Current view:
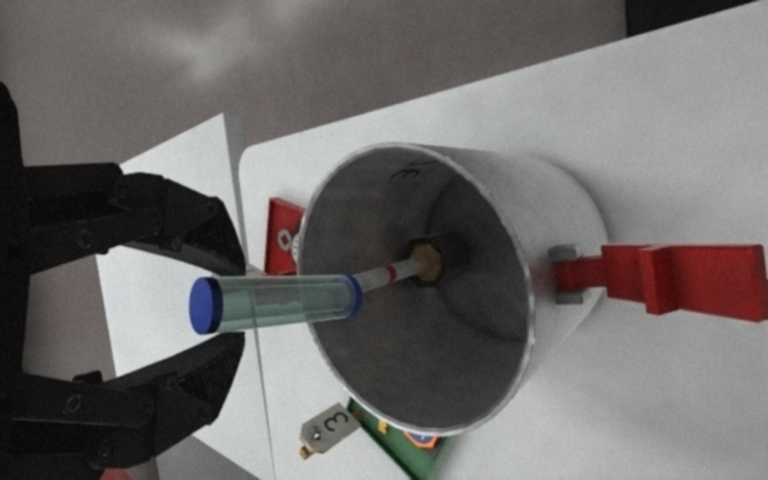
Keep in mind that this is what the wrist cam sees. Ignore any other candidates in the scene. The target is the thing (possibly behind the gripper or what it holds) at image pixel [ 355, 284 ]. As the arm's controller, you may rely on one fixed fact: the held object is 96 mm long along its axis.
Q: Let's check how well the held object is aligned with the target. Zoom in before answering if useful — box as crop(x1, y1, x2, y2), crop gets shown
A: crop(290, 250, 400, 360)
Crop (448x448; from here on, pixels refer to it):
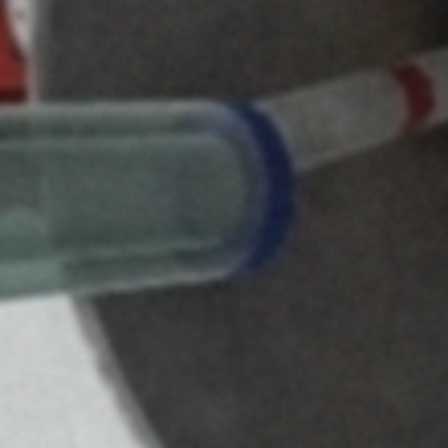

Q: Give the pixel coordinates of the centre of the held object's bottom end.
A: (236, 187)

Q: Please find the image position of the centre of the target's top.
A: (265, 140)

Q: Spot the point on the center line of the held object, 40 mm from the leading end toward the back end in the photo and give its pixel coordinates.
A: (30, 201)

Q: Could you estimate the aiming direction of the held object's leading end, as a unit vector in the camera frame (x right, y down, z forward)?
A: [0.68, 0.06, 0.73]

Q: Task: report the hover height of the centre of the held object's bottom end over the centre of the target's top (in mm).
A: 6.8 mm

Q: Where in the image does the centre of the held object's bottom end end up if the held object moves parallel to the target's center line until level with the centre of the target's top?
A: (265, 177)

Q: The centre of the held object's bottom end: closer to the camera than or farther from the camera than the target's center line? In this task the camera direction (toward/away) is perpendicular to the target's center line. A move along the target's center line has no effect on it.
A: farther

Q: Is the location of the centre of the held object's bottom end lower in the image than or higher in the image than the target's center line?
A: lower

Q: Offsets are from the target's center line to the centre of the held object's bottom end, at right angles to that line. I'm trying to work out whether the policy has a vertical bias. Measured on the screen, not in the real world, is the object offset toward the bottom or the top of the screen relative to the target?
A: Bottom

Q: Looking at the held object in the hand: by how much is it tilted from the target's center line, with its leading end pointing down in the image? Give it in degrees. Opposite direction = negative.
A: 11

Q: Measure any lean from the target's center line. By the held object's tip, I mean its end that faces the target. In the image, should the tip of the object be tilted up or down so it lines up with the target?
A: up
